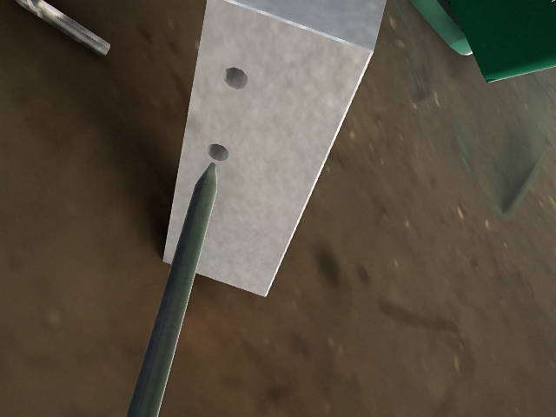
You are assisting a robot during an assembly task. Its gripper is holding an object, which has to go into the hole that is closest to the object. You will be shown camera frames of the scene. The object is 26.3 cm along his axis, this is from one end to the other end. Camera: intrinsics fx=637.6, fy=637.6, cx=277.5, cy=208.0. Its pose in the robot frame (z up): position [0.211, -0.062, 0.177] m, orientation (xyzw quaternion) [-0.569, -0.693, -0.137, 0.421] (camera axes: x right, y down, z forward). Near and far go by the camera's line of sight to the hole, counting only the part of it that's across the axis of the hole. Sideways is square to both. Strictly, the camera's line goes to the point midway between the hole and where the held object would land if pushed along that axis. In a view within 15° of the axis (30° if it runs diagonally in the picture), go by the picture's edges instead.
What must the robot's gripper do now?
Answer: Swing the object's back end 6 degrees left and 5 degrees to the far side, pivoting on its leading end. Move the object 2 mm to the far side. Then push it straight in.
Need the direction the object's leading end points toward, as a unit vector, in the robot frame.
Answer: [-0.94, 0.32, -0.13]
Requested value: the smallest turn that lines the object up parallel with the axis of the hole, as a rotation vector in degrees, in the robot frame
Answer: [3, 7, -2]
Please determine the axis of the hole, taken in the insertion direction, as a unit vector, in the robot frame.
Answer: [-0.93, 0.36, 0.00]
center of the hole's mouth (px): [217, 152]
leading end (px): [212, 165]
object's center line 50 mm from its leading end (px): [170, 315]
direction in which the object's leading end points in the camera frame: [0.12, -0.71, 0.69]
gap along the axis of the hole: 7 mm
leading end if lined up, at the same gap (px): [209, 170]
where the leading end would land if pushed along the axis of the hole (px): [220, 147]
